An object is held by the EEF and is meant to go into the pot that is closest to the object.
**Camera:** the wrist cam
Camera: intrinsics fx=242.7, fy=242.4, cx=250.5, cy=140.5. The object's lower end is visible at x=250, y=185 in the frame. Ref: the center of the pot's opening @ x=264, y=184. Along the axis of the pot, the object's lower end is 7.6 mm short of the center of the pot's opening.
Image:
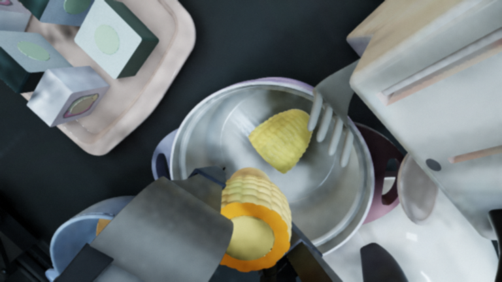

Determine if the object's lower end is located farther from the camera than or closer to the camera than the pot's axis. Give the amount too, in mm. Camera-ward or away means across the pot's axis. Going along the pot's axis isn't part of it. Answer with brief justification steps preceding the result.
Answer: Leading end at x=250, y=185, pot at x=264, y=184
Gap along the axis ≈ 7.6 mm
Pushed straight in, it lands at x=252, y=178
Its miss has a component of 2.0 px closer to the camera
Scale that way ≈ 1.56 px/mm
Offset = 2.0 / 1.56 = 1.3 mm
Final answer: closer, 1.3 mm

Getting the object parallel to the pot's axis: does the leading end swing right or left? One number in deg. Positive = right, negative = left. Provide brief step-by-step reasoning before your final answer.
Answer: Leading end at x=250, y=185
30 mm back along its center line: x=247, y=224
If it were straight, that would be at x=236, y=223
The difference has a component of 11.2 px right
At about 2.43 px/mm, that's 11.2 / 2.43 = 4.6 mm
Its tail end leans asin(4.6 / 30) = 9° that way, so its leading end points left
Final answer: 9

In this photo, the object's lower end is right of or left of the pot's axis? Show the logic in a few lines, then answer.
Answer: Leading end at x=250, y=185, pot at x=264, y=184
Gap along the axis ≈ 7.6 mm
Pushed straight in, it lands at x=252, y=178
Its miss has a component of 12.6 px left
Scale that way ≈ 1.81 px/mm
Offset = 12.6 / 1.81 = 7.0 mm
Final answer: left

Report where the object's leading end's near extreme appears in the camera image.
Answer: x=255, y=167

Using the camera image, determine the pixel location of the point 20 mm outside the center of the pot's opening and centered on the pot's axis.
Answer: x=258, y=205

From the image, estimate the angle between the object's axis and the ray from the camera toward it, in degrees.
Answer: 32 degrees
